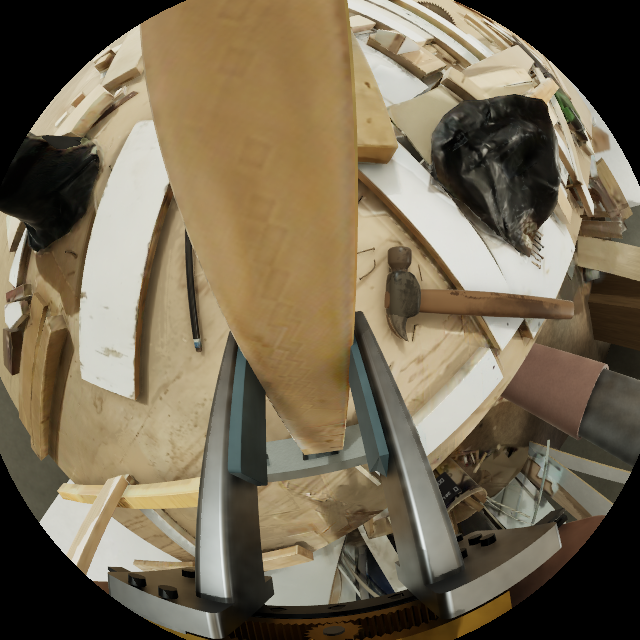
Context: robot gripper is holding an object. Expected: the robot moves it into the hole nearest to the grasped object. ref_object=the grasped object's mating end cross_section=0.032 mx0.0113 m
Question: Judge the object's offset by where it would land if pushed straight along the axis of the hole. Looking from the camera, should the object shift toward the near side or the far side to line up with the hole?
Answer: Far side
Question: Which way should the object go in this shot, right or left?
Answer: It should go left.
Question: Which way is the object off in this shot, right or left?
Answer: It's off to the right.
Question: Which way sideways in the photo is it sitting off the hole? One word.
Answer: right
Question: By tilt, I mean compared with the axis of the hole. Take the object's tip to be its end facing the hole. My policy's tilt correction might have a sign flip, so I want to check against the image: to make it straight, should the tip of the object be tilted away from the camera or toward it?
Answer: The tip should be tilted toward the camera.
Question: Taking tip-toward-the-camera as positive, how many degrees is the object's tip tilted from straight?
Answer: -5 degrees
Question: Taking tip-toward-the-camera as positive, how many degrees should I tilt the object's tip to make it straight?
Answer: 5 degrees
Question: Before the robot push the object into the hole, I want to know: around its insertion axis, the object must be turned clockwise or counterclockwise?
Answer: Counterclockwise
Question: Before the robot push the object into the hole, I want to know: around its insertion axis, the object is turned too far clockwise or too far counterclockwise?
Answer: Too far clockwise
